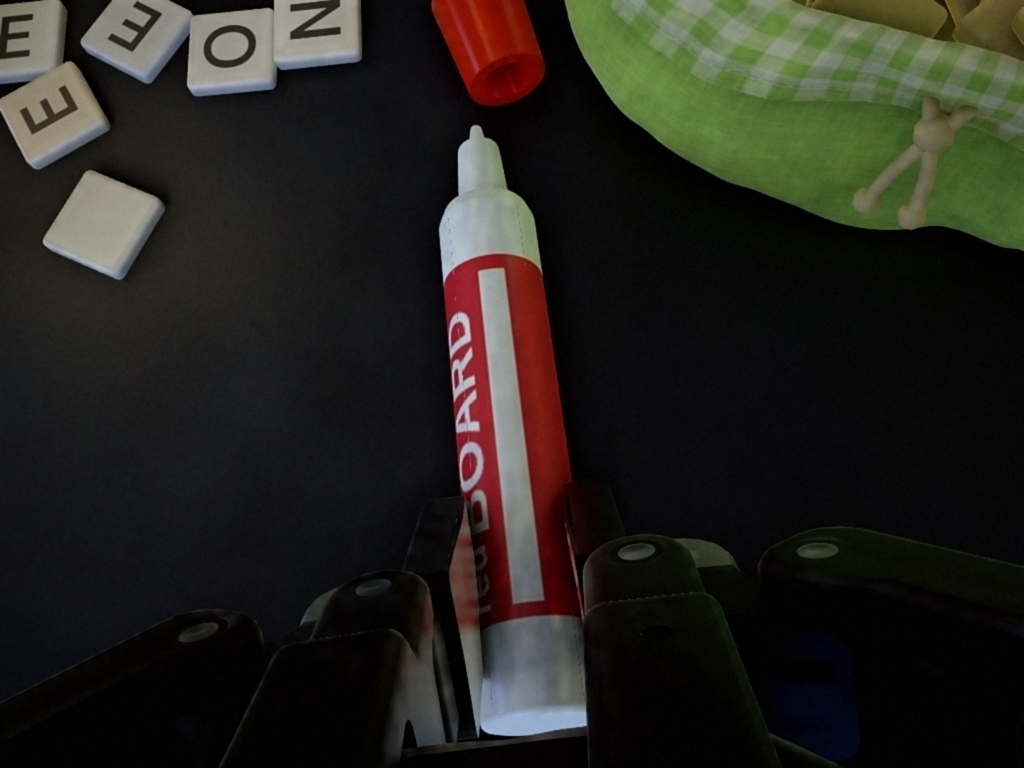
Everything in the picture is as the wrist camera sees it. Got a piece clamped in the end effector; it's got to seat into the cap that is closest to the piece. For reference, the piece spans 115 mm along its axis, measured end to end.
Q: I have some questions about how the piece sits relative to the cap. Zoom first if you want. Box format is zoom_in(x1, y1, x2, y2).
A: zoom_in(350, 40, 630, 320)
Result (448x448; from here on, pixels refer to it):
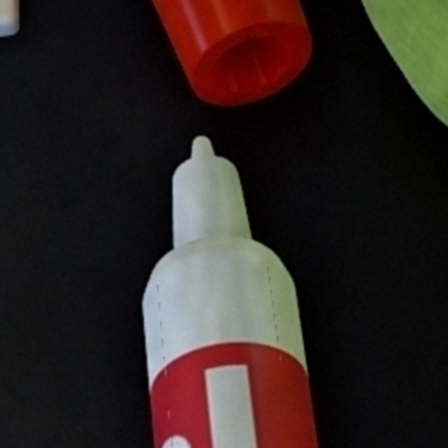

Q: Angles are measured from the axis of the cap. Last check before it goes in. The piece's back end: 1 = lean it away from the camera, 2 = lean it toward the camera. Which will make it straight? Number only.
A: 1

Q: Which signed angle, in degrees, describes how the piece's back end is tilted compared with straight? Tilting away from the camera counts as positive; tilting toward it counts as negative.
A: -13°

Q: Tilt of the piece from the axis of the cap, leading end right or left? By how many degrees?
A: 10° right

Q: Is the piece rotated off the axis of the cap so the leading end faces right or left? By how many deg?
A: 10° right

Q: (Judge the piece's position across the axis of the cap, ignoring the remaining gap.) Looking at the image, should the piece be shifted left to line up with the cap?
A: No

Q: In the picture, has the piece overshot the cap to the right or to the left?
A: It has overshot to the left.
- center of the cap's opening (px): [252, 65]
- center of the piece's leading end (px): [201, 140]
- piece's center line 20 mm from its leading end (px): [215, 265]
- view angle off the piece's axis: 46°
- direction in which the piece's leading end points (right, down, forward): [-0.10, -0.87, 0.49]
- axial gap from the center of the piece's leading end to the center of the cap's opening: 7.0 mm
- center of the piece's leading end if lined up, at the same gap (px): [269, 111]
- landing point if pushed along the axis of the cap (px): [184, 95]
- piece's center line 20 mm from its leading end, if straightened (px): [251, 276]
